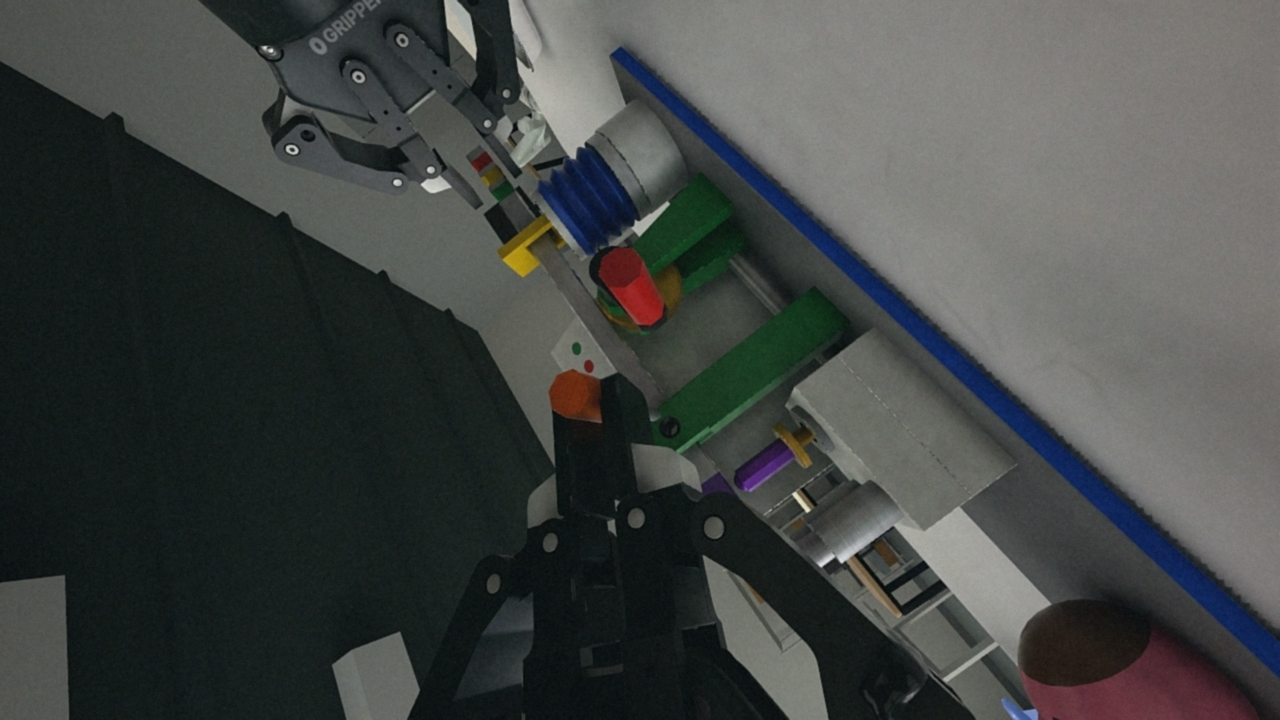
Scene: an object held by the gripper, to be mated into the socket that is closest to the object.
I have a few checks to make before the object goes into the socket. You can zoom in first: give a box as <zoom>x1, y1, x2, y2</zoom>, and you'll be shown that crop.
<zoom>610, 360, 710, 460</zoom>
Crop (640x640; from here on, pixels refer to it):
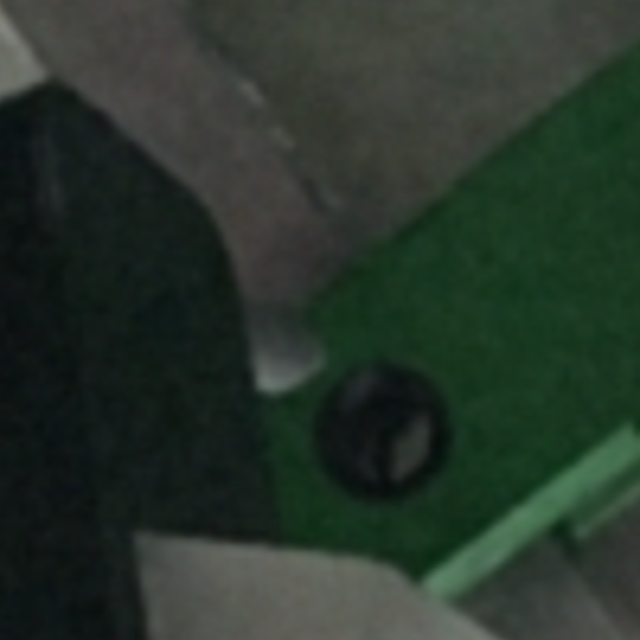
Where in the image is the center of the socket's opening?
(381, 432)
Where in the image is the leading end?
(305, 354)
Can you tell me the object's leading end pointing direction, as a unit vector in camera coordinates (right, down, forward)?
[0.38, 0.20, 0.90]
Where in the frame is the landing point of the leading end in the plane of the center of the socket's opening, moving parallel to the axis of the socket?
(351, 383)
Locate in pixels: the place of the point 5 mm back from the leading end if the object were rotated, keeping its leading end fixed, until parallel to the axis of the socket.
(291, 345)
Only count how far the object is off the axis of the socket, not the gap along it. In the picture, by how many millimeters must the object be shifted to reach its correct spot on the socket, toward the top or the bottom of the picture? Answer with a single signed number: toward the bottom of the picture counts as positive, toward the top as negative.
+3.7 mm
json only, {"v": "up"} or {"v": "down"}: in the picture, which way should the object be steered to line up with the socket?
{"v": "down"}
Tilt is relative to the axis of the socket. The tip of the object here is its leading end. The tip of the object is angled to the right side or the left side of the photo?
It is angled to the right side.
